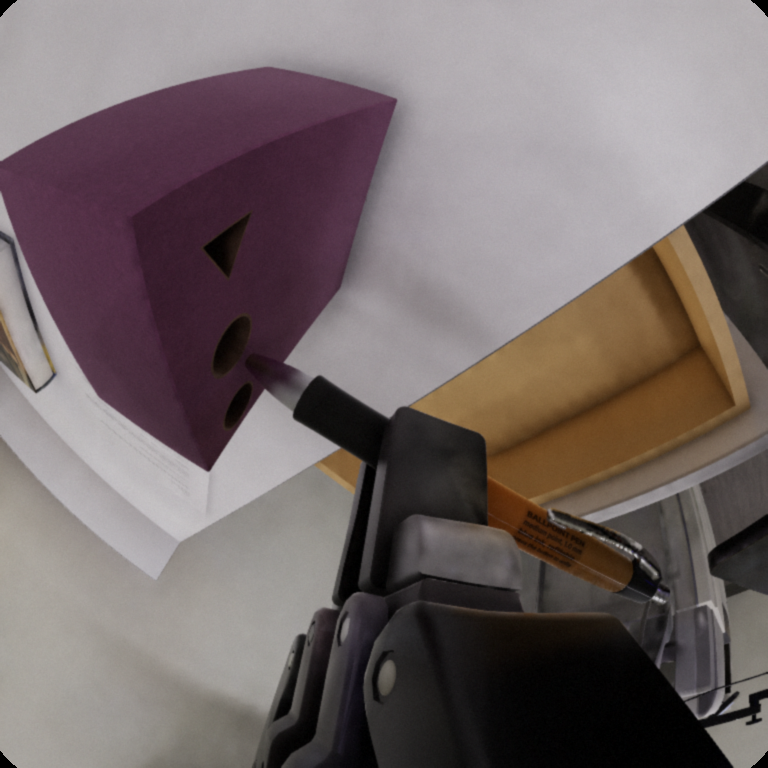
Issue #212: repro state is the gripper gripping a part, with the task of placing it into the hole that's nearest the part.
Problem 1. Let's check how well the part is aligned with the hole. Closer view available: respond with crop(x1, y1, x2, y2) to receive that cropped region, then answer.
crop(160, 240, 430, 510)
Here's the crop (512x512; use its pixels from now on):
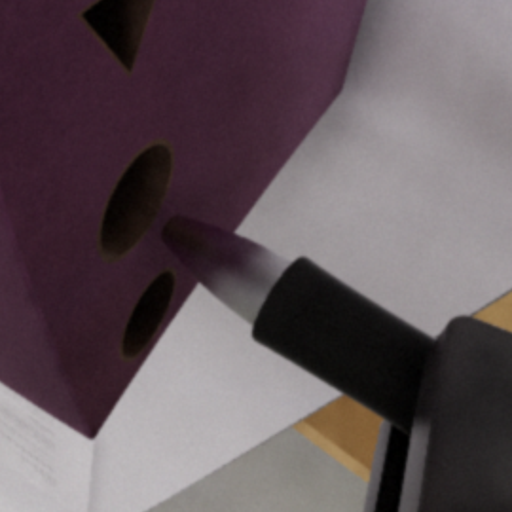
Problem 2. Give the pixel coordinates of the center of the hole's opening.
(137, 201)
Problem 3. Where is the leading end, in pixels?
(168, 226)
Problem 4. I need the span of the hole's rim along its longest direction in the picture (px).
124 px
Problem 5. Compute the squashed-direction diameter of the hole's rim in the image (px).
47 px
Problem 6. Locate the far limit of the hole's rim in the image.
(156, 211)
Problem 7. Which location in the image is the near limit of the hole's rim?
(114, 188)
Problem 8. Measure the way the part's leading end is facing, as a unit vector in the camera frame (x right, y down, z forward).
[-0.86, -0.52, 0.05]
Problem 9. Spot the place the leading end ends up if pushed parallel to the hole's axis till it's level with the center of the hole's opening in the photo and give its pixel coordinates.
(157, 220)
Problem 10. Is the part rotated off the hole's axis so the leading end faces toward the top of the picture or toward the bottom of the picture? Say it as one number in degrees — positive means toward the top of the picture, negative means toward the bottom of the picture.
5
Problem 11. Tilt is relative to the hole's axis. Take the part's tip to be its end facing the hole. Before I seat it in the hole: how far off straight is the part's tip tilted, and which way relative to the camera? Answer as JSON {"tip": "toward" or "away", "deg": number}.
{"tip": "away", "deg": 3}
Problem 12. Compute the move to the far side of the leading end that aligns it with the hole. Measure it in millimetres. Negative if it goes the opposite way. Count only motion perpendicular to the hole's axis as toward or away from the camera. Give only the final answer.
-8.8
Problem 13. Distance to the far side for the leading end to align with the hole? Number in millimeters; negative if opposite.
-8.8
